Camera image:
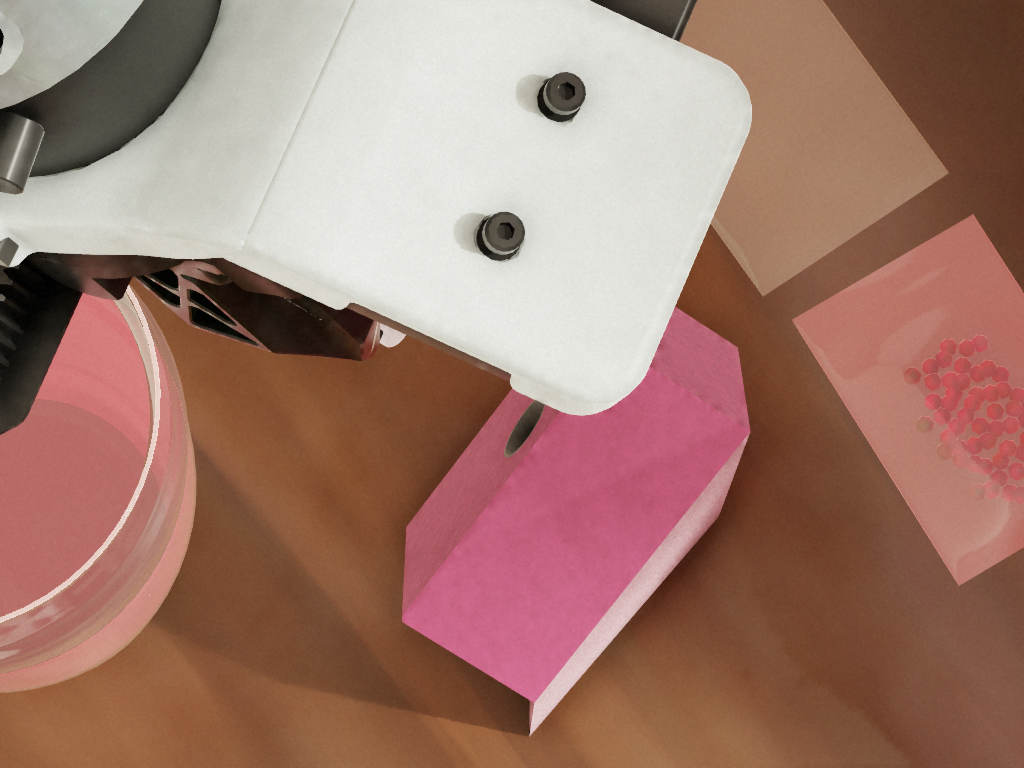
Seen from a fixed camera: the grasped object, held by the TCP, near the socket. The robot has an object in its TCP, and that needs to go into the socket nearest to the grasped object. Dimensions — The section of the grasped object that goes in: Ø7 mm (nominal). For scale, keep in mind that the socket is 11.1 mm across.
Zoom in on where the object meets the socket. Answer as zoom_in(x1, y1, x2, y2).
zoom_in(350, 300, 570, 520)
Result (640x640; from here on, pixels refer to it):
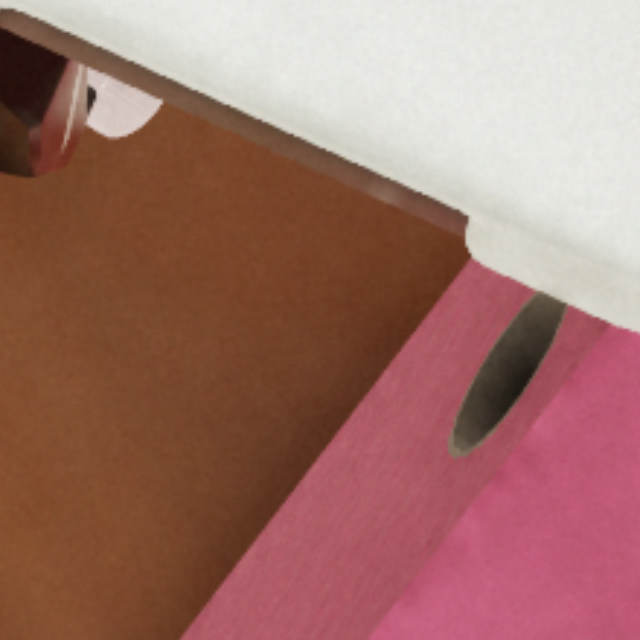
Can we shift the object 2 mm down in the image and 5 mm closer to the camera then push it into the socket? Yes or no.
No. Tilt the object's back end 3° down in the image and 15° farther from the camera, pivoting on its leading end. Then make that move, and guide it straight in.
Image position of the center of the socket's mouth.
(509, 366)
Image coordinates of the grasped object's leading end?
(142, 96)
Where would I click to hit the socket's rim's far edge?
(489, 353)
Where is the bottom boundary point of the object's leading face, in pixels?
(109, 141)
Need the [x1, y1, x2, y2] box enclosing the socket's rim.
[453, 282, 566, 451]
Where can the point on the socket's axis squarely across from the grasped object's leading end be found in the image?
(139, 131)
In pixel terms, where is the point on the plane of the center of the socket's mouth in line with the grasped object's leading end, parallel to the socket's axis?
(509, 329)
